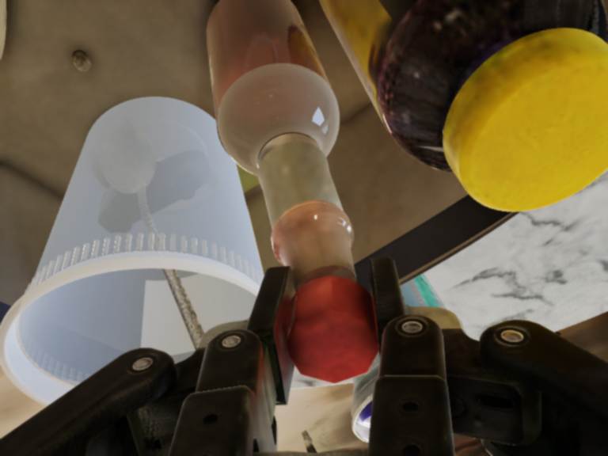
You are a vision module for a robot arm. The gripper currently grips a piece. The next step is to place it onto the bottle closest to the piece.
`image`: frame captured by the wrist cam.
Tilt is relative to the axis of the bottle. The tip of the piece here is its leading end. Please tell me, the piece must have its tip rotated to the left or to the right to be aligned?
To the left.

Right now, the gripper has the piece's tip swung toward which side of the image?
Right

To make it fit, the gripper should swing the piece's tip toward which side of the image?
Left

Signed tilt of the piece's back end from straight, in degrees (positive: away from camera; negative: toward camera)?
-16°

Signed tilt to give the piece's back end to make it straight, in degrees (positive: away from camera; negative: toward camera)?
+16°
